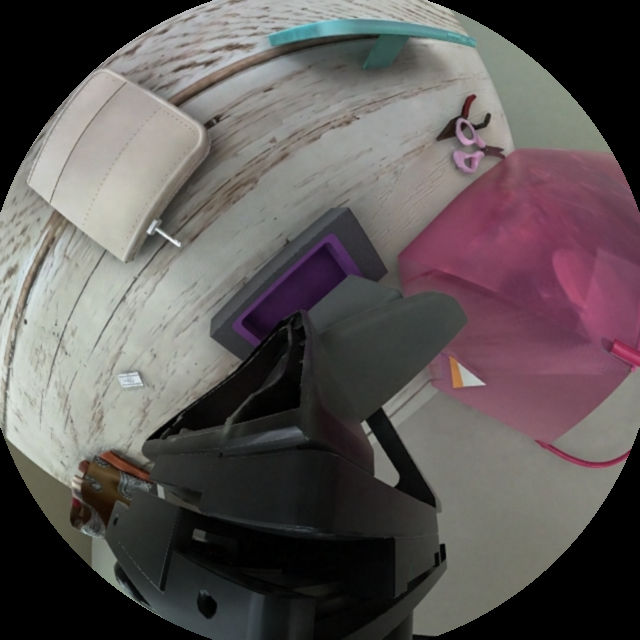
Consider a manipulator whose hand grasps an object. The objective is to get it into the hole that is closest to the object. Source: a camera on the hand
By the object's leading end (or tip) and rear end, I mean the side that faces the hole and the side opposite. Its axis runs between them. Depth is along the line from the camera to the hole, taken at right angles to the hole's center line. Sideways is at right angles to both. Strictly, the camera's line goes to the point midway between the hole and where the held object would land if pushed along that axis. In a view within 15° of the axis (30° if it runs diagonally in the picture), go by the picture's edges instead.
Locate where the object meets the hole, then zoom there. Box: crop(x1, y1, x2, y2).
crop(180, 210, 410, 440)
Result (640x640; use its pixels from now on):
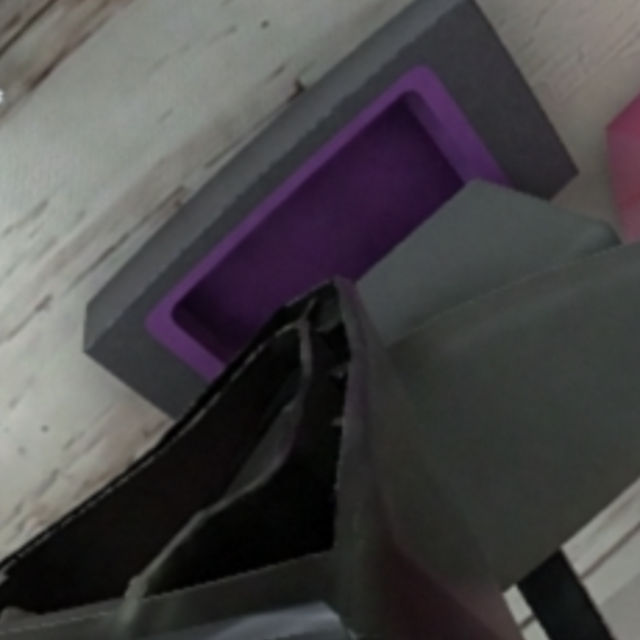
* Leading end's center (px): (406, 325)
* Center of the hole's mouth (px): (341, 255)
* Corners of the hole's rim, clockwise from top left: (164, 315), (412, 84), (499, 205), (279, 409)
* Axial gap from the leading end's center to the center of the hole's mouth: 6.7 mm
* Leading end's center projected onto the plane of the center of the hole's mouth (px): (395, 313)

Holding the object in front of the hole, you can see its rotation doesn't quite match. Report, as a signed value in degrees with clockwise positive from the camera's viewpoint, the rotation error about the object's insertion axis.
+2 degrees

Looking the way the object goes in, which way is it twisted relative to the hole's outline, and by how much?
Clockwise, 2°

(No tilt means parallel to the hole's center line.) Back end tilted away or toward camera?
toward

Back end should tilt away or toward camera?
away

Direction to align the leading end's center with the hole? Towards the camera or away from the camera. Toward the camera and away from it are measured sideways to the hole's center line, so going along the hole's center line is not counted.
Towards

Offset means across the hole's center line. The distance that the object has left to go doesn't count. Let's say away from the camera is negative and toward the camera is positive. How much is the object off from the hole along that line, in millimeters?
-21.6 mm
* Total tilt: 7°
